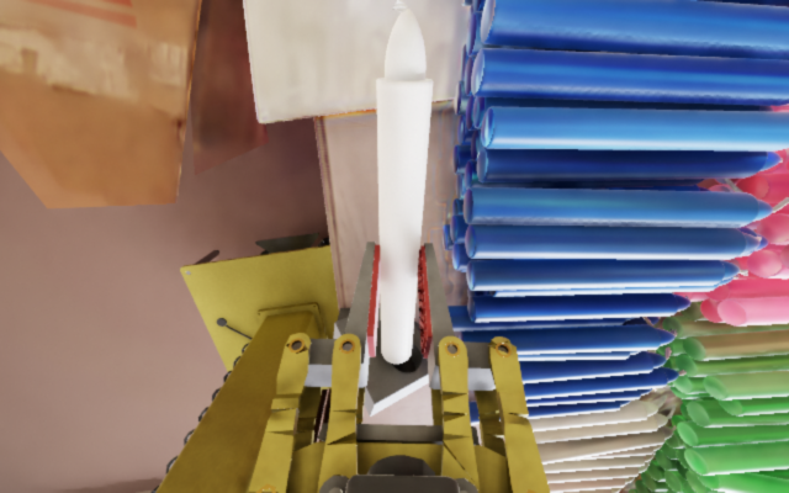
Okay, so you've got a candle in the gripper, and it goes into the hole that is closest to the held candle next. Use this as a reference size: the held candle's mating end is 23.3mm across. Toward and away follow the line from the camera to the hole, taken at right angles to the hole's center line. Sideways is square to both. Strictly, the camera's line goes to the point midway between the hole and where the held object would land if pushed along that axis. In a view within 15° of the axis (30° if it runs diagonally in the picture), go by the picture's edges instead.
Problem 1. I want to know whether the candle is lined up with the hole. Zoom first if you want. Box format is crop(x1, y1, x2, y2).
crop(330, 260, 470, 400)
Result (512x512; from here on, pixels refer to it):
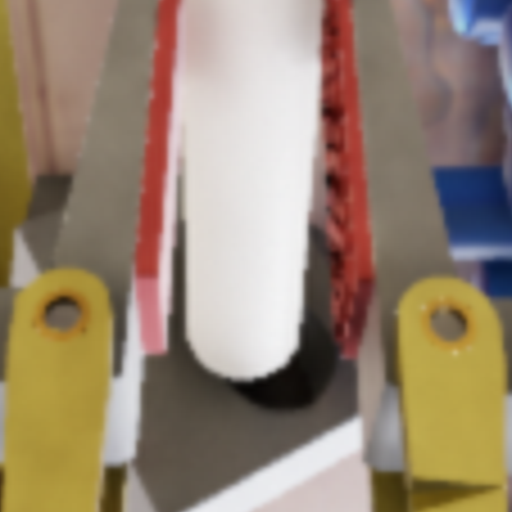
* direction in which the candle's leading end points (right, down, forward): [-0.02, 0.83, 0.56]
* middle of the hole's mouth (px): (276, 350)
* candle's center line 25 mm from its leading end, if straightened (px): (267, 267)
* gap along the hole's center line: 5.5 mm
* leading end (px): (243, 331)
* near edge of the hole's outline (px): (254, 404)
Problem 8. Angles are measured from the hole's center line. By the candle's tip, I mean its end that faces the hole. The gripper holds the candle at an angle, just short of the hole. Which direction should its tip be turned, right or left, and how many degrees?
Left, 11.8 degrees
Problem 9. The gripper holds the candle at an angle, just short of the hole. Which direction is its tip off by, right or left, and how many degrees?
Right, 11.8 degrees
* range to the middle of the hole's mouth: 23.8 cm
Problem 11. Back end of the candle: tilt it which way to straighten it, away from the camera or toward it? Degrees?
Toward the camera, 3.1°
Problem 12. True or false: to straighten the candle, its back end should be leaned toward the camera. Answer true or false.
true
